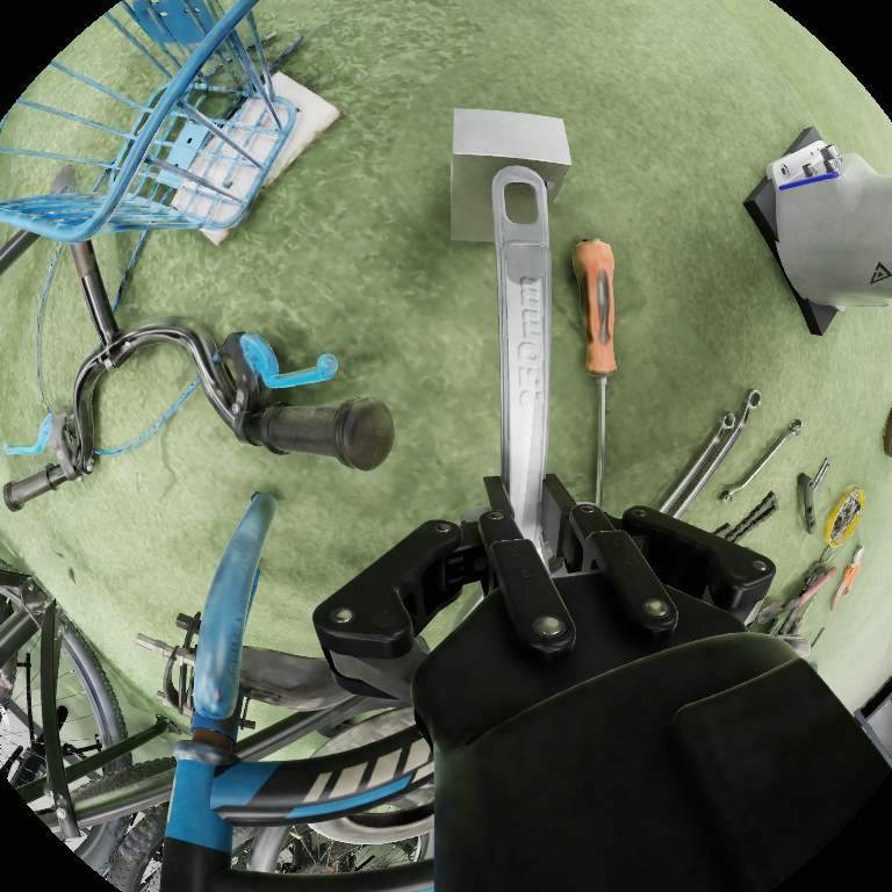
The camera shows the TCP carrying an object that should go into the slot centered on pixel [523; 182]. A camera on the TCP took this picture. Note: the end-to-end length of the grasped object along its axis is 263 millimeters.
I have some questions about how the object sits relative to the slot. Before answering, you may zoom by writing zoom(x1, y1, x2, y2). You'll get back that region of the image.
zoom(360, 50, 660, 350)
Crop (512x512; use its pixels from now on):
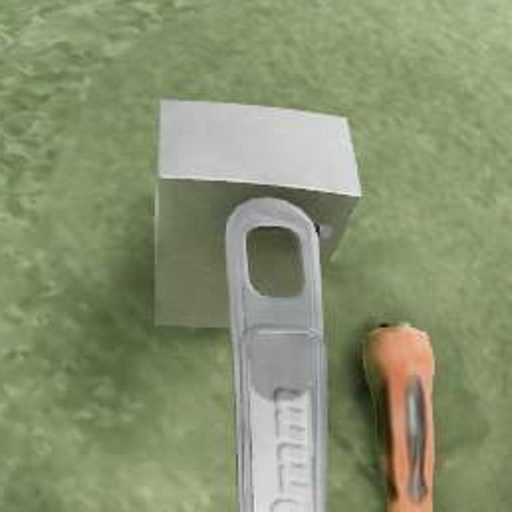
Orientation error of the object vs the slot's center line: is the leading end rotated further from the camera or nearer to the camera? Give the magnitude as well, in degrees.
nearer, 11.3°
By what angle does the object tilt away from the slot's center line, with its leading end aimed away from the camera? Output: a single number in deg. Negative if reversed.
-11.3
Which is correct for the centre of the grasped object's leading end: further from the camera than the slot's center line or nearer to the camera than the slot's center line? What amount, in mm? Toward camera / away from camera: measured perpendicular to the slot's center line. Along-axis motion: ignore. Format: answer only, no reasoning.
nearer, 17.6 mm
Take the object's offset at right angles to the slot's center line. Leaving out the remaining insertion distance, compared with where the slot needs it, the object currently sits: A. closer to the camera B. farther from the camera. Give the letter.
A
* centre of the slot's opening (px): (280, 226)
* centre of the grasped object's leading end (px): (268, 200)
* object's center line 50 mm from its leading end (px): (277, 369)
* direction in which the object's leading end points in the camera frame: [-0.01, -0.98, -0.20]
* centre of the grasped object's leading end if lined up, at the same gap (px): (281, 238)
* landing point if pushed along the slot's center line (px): (267, 188)
